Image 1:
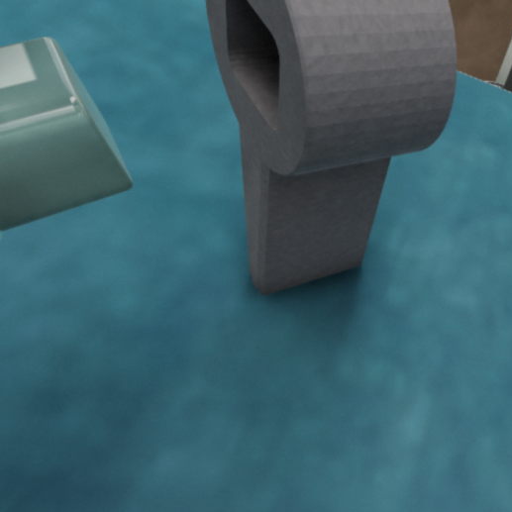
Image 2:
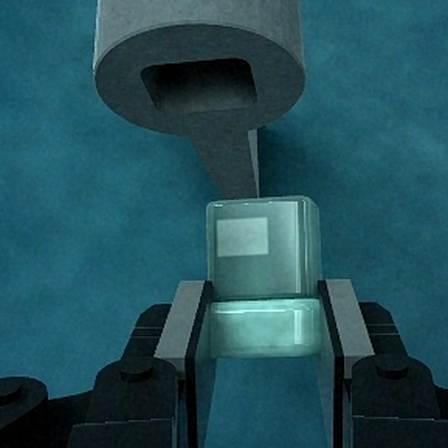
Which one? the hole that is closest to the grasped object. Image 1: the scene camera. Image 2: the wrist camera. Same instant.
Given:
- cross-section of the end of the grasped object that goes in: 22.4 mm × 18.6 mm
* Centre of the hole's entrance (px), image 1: (251, 56)
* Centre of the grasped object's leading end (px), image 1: (95, 114)
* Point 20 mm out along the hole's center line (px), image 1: (145, 63)
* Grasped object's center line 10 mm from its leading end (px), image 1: (28, 132)
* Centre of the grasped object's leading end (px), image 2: (264, 204)
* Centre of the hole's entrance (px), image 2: (200, 87)
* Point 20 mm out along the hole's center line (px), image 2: (201, 162)
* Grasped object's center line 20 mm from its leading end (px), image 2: (267, 297)
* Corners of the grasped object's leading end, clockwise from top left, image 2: (202, 200), (309, 193), (320, 207), (224, 213)
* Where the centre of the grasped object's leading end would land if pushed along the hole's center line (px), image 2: (258, 79)
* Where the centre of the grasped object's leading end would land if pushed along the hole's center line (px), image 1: (281, 94)
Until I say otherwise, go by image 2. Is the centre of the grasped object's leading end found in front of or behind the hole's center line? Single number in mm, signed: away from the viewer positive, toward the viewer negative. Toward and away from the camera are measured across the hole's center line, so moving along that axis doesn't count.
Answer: -3
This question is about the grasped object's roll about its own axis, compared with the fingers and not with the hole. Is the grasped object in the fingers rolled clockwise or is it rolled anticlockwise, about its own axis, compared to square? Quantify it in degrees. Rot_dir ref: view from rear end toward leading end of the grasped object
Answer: 11 deg anticlockwise
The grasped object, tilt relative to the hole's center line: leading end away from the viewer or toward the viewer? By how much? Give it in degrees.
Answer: 14 deg toward
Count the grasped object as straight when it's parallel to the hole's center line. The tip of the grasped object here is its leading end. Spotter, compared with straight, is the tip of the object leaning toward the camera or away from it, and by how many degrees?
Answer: Toward the camera, 14°
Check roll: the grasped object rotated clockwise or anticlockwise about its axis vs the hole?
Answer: Anticlockwise
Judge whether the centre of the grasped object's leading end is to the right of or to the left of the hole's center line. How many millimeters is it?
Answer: 14 mm right
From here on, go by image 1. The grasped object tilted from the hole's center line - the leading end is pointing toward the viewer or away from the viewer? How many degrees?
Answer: 10 deg toward
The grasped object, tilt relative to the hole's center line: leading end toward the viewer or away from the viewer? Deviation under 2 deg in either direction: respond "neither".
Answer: Toward
